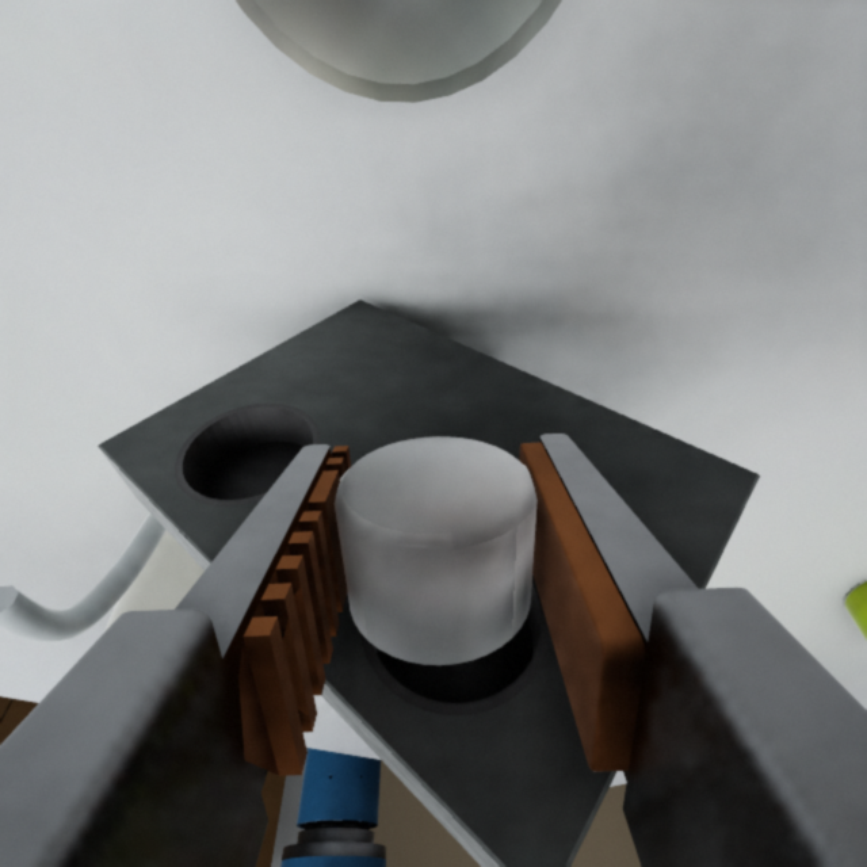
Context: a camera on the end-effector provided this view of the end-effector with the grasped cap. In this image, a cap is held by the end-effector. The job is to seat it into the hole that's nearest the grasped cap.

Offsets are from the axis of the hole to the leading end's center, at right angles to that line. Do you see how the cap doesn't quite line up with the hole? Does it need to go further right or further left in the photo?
It needs to go further right.
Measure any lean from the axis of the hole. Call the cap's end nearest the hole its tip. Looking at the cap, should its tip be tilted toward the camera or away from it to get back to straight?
away
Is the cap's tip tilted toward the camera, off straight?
Yes.
